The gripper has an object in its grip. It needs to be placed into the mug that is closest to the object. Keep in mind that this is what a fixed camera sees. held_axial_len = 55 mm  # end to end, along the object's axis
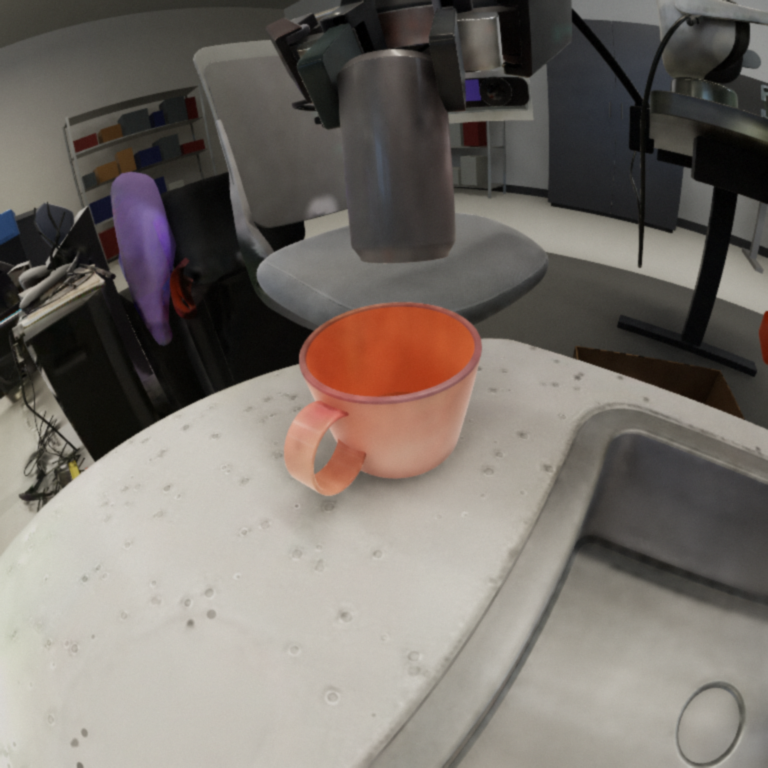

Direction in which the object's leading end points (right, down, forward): [0.08, 0.89, 0.44]
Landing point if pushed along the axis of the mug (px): [411, 341]

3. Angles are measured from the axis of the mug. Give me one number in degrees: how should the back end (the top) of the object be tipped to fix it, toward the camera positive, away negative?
+11.2°
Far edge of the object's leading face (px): [402, 252]

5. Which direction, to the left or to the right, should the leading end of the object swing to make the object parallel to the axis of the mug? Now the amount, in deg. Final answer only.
1.2 degrees right

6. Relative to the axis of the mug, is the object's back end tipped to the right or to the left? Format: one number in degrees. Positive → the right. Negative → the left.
1.2
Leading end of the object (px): [404, 256]
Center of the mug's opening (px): [389, 341]

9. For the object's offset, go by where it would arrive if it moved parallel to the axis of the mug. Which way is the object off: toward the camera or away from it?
Toward the camera, 1 mm.

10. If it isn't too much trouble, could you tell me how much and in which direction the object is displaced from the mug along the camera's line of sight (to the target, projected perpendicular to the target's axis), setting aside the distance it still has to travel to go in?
1 mm toward the camera
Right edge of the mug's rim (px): [473, 334]
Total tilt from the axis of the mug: 11.3 degrees
